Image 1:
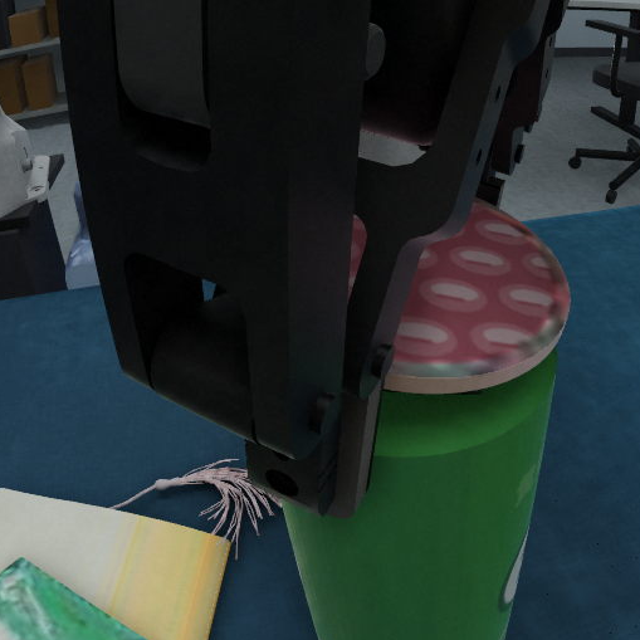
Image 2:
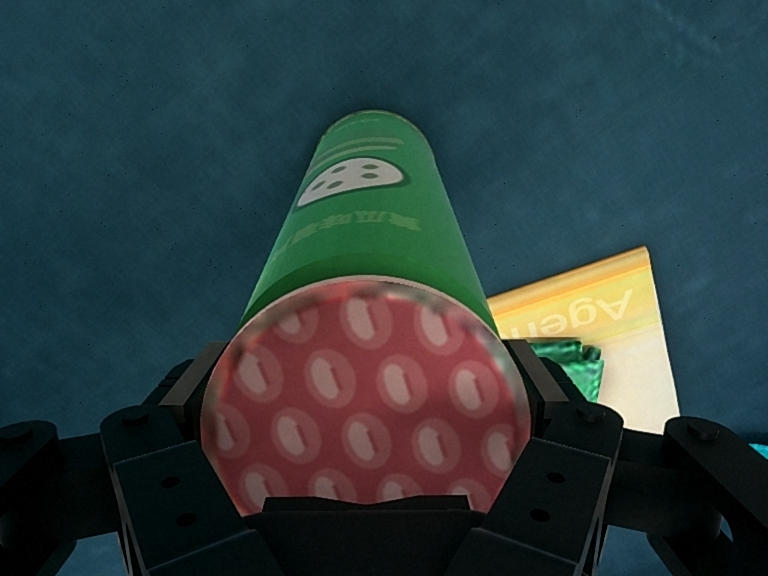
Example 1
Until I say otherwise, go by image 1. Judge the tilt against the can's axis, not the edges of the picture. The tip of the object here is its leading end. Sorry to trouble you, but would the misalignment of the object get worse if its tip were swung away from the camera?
Yes
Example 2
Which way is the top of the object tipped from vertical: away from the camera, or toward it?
toward
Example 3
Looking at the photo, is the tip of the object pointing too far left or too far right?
It's pointing too far left.
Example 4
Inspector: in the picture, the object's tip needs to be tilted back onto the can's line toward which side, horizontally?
Right
